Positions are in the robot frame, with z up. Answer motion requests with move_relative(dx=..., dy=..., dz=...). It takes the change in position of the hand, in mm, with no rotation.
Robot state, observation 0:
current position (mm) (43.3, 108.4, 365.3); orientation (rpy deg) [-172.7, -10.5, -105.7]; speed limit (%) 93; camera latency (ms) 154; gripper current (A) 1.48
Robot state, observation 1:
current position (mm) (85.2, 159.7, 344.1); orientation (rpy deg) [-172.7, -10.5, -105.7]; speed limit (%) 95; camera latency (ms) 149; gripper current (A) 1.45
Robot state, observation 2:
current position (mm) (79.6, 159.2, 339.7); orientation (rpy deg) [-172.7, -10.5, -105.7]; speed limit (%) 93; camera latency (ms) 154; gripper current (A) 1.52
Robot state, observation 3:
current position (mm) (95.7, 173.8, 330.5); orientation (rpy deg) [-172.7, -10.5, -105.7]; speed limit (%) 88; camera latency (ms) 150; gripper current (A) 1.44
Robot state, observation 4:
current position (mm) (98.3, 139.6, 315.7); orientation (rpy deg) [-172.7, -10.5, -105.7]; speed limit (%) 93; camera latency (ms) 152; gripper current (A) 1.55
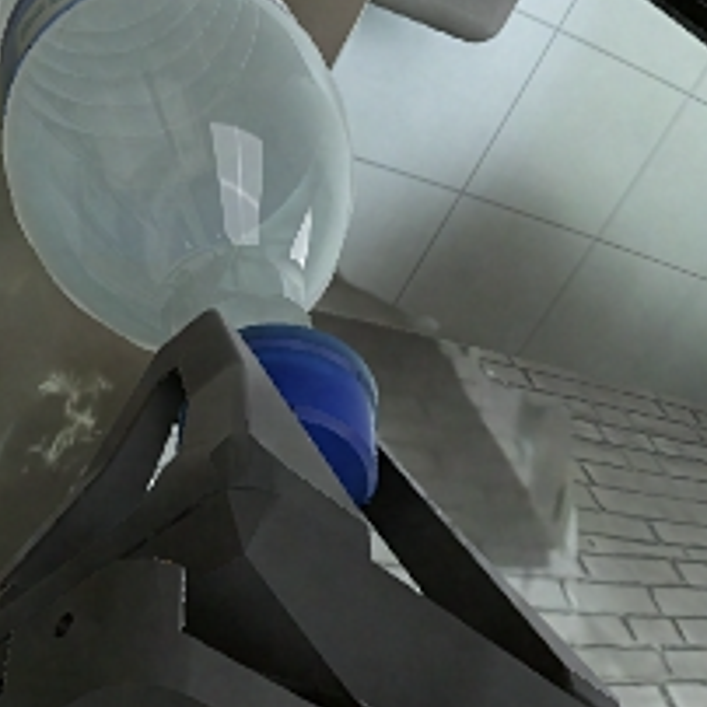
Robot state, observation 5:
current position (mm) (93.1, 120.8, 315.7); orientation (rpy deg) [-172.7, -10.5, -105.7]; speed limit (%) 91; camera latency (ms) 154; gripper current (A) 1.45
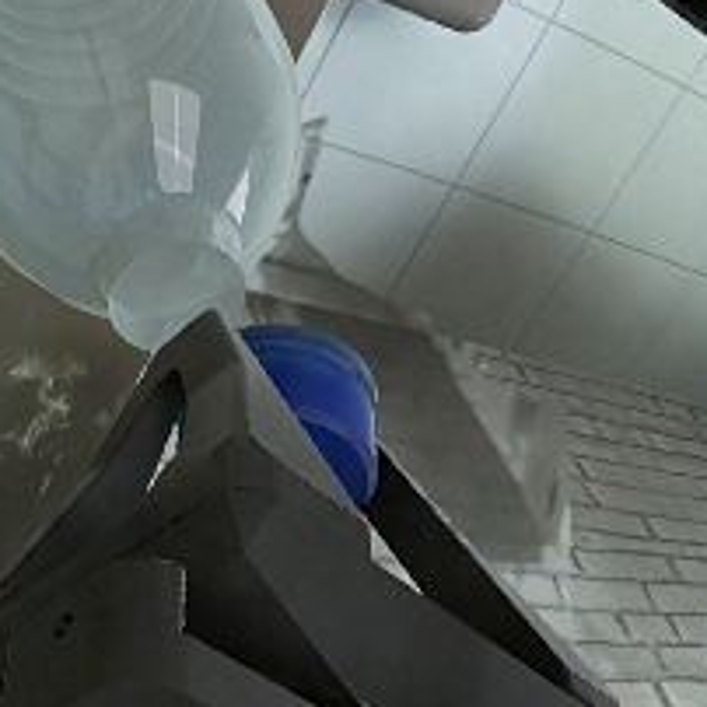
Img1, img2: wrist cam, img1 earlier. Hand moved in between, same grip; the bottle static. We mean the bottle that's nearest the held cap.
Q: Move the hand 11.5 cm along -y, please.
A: move_relative(dx=0.0, dy=-115.0, dz=0.0)
